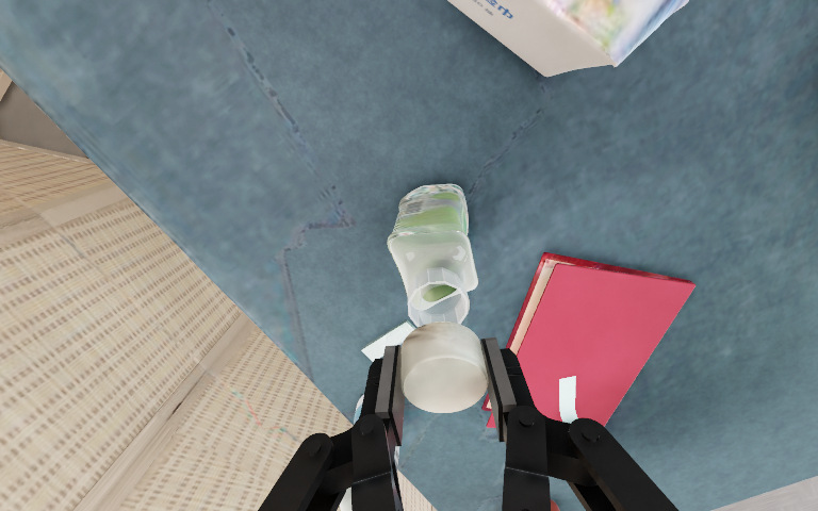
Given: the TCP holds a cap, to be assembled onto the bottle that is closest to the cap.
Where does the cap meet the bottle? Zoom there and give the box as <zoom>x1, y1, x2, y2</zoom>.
<zoom>330, 240, 530, 440</zoom>
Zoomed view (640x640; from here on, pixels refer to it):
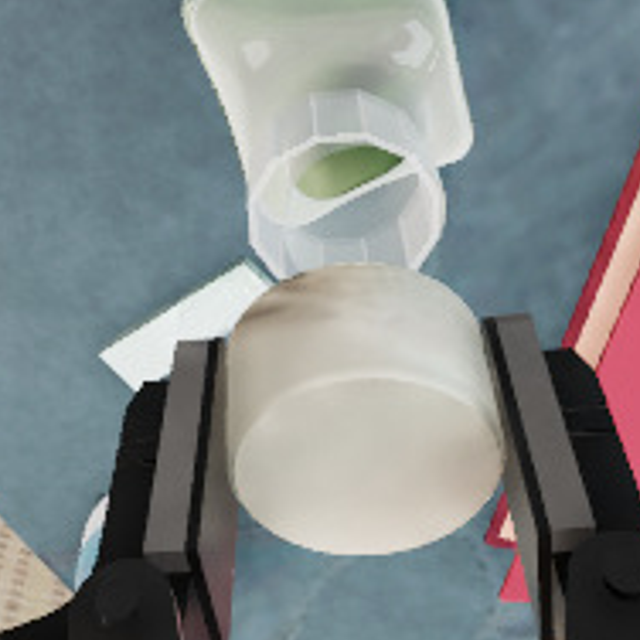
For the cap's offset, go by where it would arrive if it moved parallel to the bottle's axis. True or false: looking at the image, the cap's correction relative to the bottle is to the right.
True
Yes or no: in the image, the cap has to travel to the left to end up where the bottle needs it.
No
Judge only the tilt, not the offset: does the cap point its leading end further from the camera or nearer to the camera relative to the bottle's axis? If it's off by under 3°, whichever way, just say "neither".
nearer
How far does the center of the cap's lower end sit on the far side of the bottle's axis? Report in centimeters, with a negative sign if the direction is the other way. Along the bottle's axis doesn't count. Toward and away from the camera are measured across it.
0.9
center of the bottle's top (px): [344, 218]
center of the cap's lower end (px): [354, 360]
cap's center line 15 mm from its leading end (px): [363, 441]
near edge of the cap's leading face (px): [343, 262]
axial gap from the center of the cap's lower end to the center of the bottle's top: 2.4 cm
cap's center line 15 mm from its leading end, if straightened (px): [362, 432]
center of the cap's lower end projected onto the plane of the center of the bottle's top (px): [343, 265]
